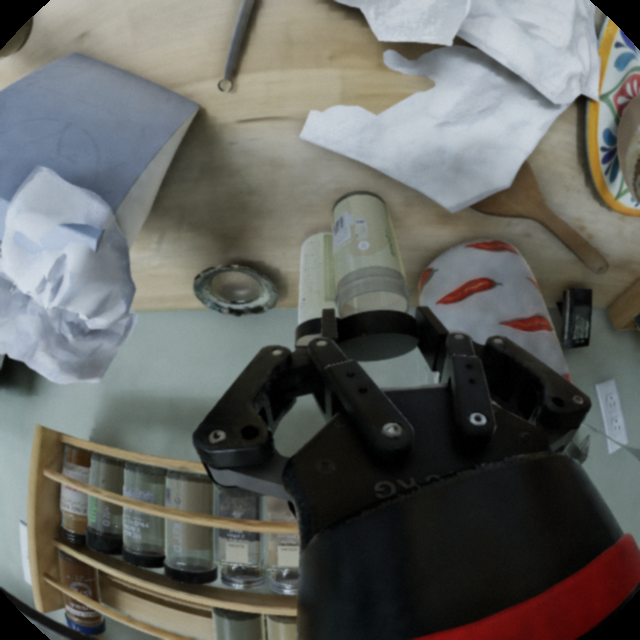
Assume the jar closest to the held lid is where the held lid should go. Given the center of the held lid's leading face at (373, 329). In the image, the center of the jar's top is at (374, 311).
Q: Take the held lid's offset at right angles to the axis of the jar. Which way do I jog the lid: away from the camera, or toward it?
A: away
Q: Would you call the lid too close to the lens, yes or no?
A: Yes
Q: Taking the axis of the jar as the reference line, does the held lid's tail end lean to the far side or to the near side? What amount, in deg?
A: 5 degrees to the far side
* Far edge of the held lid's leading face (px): (375, 343)
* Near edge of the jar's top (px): (372, 290)
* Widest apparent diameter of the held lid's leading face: 86 px
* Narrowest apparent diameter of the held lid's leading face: 33 px
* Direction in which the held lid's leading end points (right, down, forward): [-0.03, -0.91, 0.42]
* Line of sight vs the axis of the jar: 59 degrees
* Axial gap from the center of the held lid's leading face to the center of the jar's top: 15 mm
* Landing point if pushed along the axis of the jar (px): (371, 308)
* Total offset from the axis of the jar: 4 mm
